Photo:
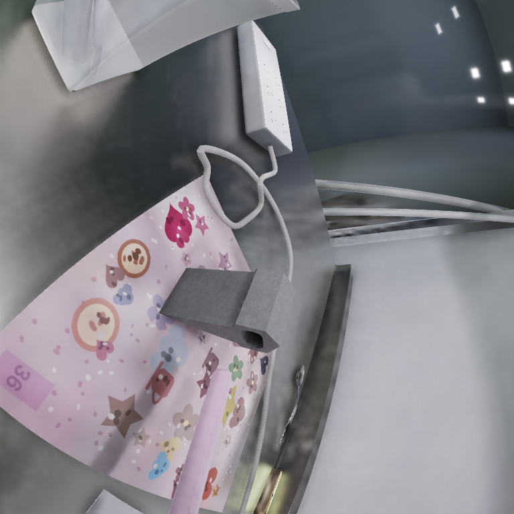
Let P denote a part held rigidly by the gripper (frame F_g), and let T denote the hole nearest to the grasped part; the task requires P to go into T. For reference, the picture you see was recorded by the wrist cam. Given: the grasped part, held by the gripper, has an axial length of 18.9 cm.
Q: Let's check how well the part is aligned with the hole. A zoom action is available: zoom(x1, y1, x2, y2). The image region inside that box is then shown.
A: zoom(130, 290, 300, 460)
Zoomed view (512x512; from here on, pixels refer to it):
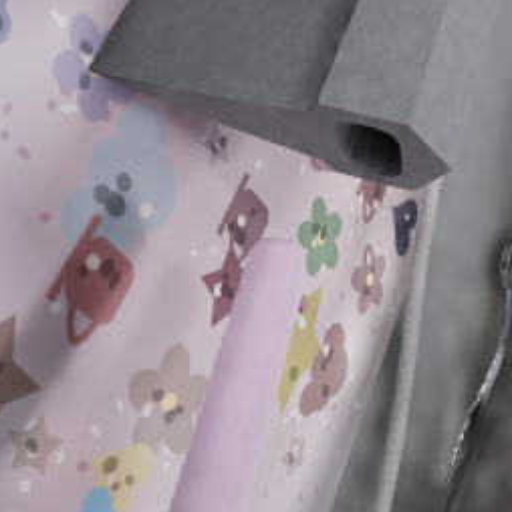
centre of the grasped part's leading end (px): (281, 257)
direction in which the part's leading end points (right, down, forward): [0.14, -0.46, 0.88]
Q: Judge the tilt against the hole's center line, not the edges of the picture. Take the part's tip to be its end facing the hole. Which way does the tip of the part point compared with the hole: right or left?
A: Left
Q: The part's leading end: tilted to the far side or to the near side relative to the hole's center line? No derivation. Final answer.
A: far side
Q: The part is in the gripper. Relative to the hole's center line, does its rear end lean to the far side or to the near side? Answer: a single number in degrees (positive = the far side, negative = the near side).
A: -19.4
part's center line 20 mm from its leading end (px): (250, 360)
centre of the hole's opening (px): (368, 150)
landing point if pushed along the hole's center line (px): (328, 137)
